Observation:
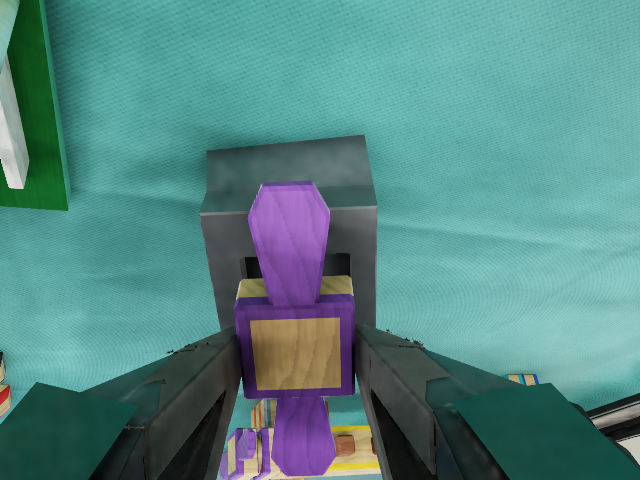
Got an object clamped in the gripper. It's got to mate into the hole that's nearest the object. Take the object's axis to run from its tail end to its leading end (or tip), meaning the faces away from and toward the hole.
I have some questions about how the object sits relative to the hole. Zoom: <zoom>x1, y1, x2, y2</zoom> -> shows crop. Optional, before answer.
<zoom>180, 170, 400, 390</zoom>
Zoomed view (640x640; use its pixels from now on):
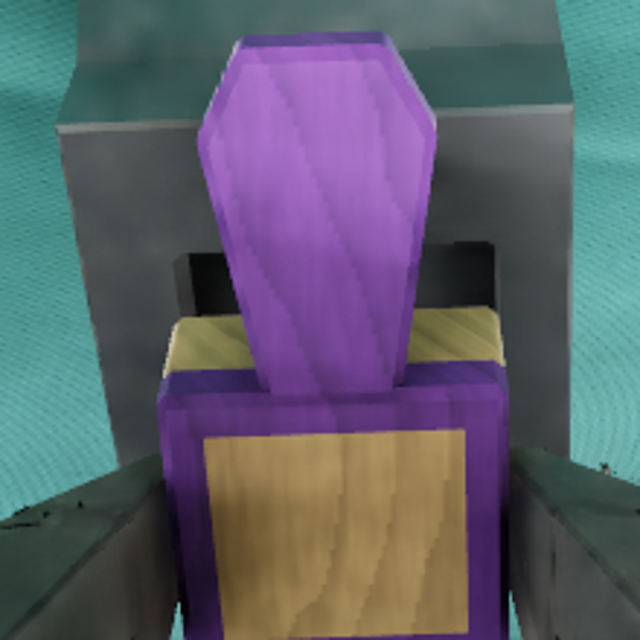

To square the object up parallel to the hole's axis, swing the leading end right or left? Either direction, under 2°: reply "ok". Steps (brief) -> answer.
Leading end at (343, 440)
10 mm back along its center line: (341, 500)
If it were straight, that would be at (340, 509)
The difference has a component of 0.4 px right
At about 10.42 px/mm, that's 0.4 / 10.42 = 0.0 mm
Its tail end leans asin(0.0 / 10) = 0° that way
=> ok

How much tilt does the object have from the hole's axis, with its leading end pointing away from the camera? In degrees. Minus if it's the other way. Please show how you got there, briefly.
If it were straight, the object would be seen about 41° from end-on
It's seen about 35° from end-on
Its tail end leans 41 - 35 = 6° towards the camera, so its leading end points away from the camera
=> 6

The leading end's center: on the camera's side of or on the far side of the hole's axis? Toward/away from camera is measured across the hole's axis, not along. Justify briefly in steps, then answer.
Leading end at (343, 440), hole at (345, 376)
Gap along the axis ≈ 18.1 mm
Pushed straight in, it lands at (348, 332)
Its miss has a component of 43.5 px towards the camera
Scale that way ≈ 7.09 px/mm
Offset = 43.5 / 7.09 = 6.1 mm
=> Camera's side

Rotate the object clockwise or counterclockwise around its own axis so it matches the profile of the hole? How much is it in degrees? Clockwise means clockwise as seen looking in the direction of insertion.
Counterclockwise, 1°

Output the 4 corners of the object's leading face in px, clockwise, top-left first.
(173, 311), (497, 300), (499, 559), (202, 569)

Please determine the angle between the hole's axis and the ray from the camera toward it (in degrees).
39°
